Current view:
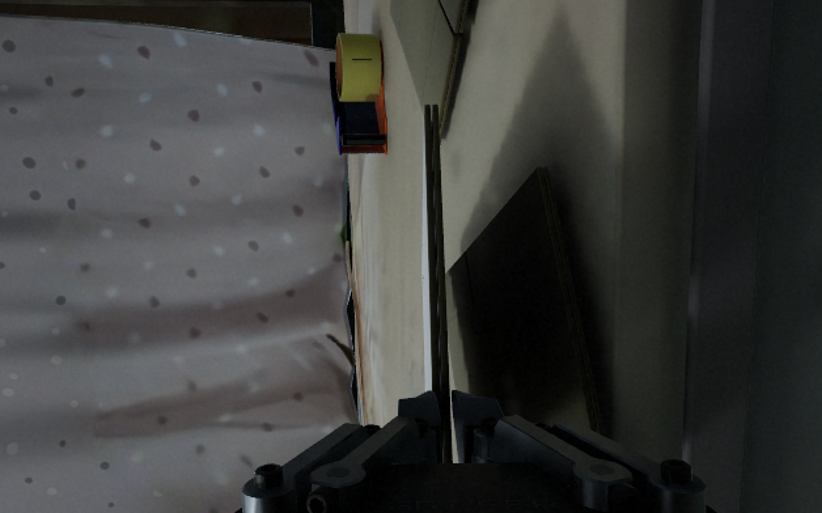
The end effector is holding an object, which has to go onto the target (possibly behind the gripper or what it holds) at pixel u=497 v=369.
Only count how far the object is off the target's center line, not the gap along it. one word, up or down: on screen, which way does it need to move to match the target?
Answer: down
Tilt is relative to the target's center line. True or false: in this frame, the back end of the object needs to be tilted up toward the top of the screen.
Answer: False
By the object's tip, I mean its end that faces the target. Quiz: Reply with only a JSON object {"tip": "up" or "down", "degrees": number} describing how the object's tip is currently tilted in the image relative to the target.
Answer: {"tip": "down", "degrees": 5}
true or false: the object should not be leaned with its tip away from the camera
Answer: false
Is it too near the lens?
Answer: Yes
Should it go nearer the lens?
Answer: No
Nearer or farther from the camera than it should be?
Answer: nearer
